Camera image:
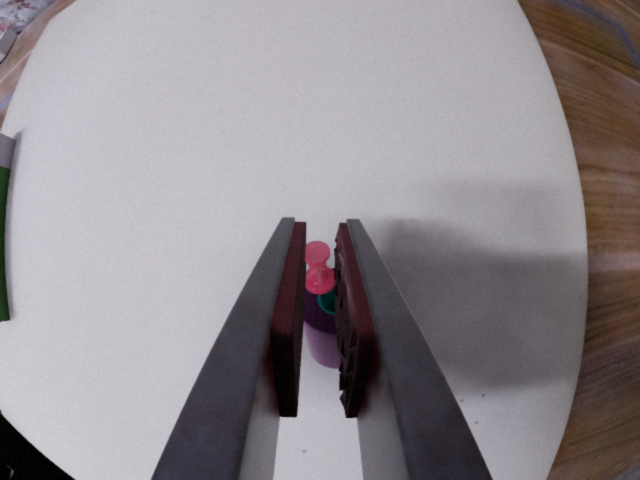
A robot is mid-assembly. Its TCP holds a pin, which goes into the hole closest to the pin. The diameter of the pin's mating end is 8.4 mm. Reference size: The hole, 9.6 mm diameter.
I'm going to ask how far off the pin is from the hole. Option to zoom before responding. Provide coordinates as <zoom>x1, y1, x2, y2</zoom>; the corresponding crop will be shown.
<zoom>270, 230, 370, 330</zoom>
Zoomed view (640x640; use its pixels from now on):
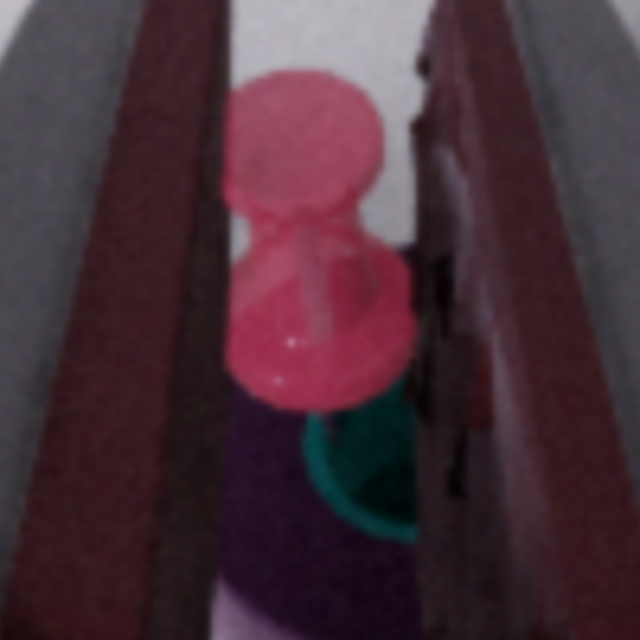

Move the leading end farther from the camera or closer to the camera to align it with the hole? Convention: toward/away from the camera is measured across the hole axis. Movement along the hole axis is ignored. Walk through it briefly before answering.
Leading end at (336, 449), hole at (420, 439)
Gap along the axis ≈ 1.3 mm
Pushed straight in, it lands at (338, 462)
Its miss has a component of 18.2 px closer to the camera
Scale that way ≈ 17.54 px/mm
Offset = 18.2 / 17.54 = 1.0 mm
=> farther

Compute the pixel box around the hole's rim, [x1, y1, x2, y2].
[322, 358, 517, 525]

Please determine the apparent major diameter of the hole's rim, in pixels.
196 px

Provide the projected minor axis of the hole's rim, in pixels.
166 px

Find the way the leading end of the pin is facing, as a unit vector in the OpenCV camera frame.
[0.08, 0.67, 0.73]

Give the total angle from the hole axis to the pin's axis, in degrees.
1°
